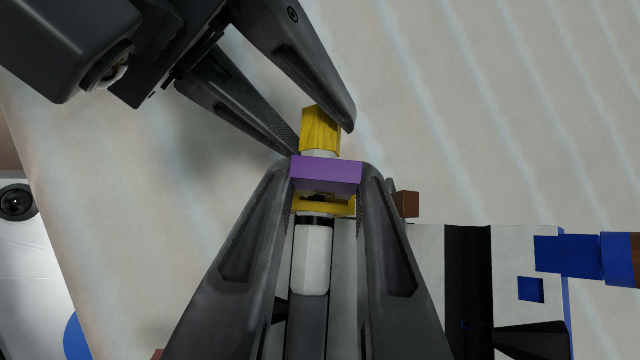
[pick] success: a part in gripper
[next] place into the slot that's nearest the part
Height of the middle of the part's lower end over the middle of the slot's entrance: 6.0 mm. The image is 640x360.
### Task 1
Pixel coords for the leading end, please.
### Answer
(324, 194)
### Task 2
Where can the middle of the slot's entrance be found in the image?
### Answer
(324, 196)
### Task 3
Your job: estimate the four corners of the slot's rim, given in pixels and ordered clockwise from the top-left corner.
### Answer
(300, 187), (349, 193), (348, 206), (298, 200)
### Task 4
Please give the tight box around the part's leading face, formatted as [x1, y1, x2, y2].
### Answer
[299, 189, 349, 199]
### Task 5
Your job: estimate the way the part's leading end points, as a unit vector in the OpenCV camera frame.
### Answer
[0.00, 0.24, 0.97]
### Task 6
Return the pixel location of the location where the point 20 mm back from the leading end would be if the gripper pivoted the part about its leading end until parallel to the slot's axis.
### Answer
(339, 188)
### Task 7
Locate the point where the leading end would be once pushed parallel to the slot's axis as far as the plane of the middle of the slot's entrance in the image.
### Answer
(320, 196)
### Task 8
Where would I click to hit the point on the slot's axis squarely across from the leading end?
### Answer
(328, 195)
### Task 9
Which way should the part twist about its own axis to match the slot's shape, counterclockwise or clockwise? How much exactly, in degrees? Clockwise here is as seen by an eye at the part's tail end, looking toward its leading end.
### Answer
2 degrees counterclockwise
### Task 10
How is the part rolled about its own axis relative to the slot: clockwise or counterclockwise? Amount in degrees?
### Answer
2 degrees clockwise
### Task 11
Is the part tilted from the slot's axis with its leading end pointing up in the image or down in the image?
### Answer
Down
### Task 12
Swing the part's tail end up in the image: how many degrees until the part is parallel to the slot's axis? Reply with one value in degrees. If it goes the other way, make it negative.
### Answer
-10
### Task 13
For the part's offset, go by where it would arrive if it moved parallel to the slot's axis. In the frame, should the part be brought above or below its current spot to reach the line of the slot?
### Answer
Below
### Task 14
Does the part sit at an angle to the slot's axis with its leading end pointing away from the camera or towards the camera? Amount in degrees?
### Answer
15 degrees away
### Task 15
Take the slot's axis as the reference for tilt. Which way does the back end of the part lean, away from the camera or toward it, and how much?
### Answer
Toward the camera, 15 degrees.
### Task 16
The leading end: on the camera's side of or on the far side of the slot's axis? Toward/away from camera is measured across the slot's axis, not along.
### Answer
Camera's side
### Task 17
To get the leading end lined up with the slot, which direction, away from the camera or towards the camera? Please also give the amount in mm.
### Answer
2 mm away
